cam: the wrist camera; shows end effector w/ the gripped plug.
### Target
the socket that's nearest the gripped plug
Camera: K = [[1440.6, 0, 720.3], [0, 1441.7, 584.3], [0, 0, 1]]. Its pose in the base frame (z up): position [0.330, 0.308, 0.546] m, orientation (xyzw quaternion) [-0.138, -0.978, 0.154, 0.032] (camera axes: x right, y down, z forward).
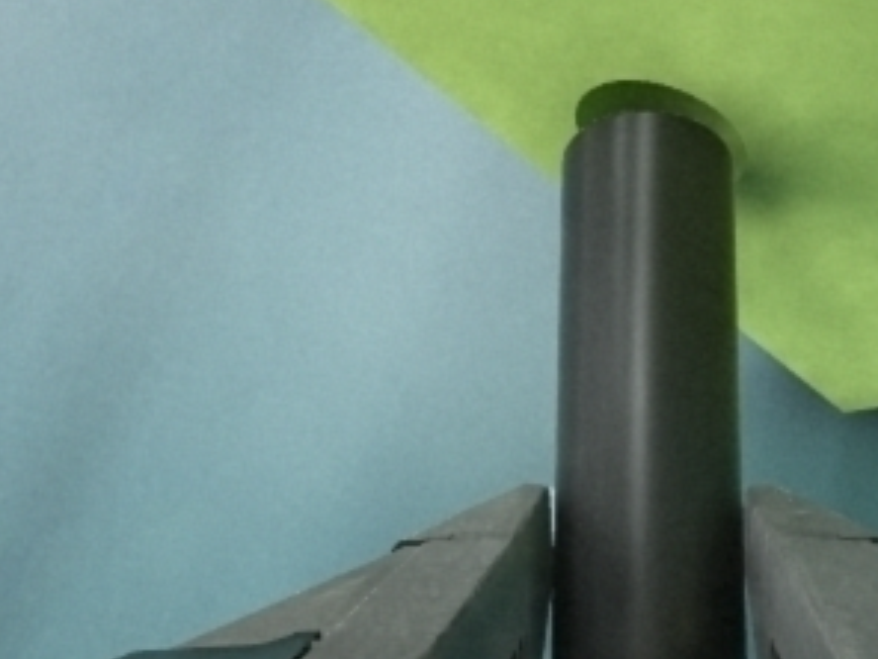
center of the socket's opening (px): (660, 140)
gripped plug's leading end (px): (647, 162)
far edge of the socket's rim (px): (646, 186)
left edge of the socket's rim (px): (575, 110)
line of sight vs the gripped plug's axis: 54°
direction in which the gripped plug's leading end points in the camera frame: [-0.02, -0.94, 0.34]
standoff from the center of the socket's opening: 5.3 mm
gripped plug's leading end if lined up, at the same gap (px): (650, 173)
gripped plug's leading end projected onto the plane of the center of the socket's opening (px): (658, 128)

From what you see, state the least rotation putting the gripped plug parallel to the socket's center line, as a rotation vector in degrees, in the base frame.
[-1, 1, -15]

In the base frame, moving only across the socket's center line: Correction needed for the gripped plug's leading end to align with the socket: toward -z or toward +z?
-z

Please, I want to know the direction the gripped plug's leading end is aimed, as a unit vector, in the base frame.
[-0.26, -0.97, -0.03]

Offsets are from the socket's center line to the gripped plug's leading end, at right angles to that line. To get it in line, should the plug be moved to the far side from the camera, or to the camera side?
To the far side from the camera, 2.3 mm.

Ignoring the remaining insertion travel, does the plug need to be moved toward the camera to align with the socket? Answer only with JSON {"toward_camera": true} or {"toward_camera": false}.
{"toward_camera": false}

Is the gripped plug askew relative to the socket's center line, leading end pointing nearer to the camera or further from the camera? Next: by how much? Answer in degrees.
further, 5°

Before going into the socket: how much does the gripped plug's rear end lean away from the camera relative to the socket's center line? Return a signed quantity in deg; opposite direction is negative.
-5

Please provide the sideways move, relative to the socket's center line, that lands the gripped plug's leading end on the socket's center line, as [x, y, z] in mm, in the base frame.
[-0.2, 0.1, -2.4]
